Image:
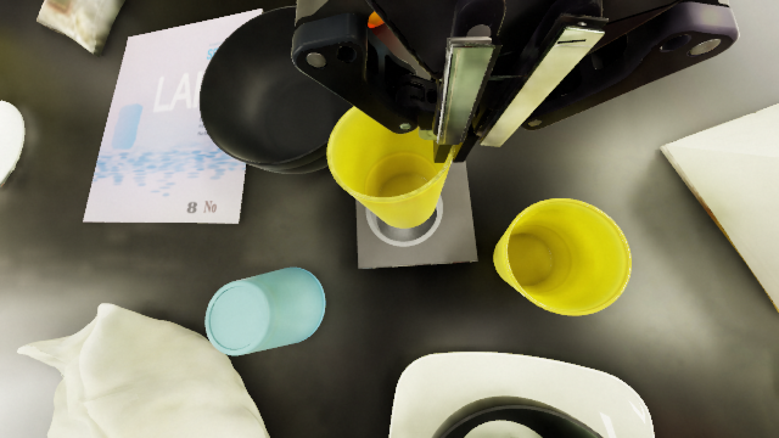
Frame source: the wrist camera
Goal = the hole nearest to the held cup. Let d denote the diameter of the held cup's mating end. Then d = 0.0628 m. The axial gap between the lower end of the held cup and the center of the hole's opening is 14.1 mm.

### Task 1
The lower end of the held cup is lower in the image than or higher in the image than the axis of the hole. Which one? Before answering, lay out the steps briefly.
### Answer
Bottom at (405, 199), hole at (403, 207)
Gap along the axis ≈ 14.1 mm
Pushed straight in, it lands at (406, 203)
Its miss has a component of 4.1 px toward the top of the picture
Scale that way ≈ 1.04 px/mm
Offset = 4.1 / 1.04 = 3.9 mm
Answer: Higher

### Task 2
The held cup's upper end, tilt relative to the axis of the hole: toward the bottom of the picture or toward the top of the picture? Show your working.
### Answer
Bottom at (405, 199)
50 mm back along its center line: (397, 170)
If it were straight, that would be at (399, 180)
The difference has a component of 11.3 px toward the top of the picture
At about 1.35 px/mm, that's 11.3 / 1.35 = 8.4 mm
Its upper end leans asin(8.4 / 50) = 10° that way, so its bottom points toward the bottom of the picture
Answer: Up

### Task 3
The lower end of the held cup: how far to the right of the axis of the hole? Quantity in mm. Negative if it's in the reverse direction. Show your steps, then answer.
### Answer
Bottom at (405, 199), hole at (403, 207)
Gap along the axis ≈ 14.1 mm
Pushed straight in, it lands at (406, 203)
Its miss has a component of 3.4 px to the right
Scale that way ≈ 1.07 px/mm
Offset = 3.4 / 1.07 = 3.2 mm
Answer: 3.2

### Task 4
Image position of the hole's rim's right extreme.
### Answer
(438, 206)

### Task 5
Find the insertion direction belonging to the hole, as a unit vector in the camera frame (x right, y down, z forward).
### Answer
[0.15, 0.19, 0.97]

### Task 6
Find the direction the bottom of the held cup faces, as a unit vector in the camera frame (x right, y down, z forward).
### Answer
[0.18, 0.35, 0.92]

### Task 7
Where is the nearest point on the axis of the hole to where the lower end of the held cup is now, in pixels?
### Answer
(402, 204)
